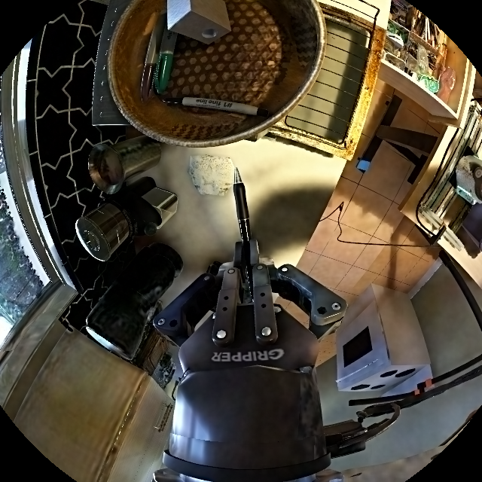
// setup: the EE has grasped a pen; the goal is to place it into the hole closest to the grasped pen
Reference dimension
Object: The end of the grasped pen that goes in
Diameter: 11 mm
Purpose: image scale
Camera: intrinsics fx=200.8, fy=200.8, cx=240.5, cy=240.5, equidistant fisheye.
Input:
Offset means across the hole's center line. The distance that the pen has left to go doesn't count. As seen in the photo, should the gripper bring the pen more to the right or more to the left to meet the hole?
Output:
It should bring it more to the left.

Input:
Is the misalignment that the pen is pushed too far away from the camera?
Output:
Yes

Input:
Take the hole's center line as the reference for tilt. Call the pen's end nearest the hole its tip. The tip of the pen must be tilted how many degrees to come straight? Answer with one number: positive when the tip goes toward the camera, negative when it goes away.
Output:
+2.7°

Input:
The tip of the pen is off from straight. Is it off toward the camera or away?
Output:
away

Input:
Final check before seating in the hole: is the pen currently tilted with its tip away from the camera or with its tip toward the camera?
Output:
It is tilted with its tip 2.7° away from the camera.
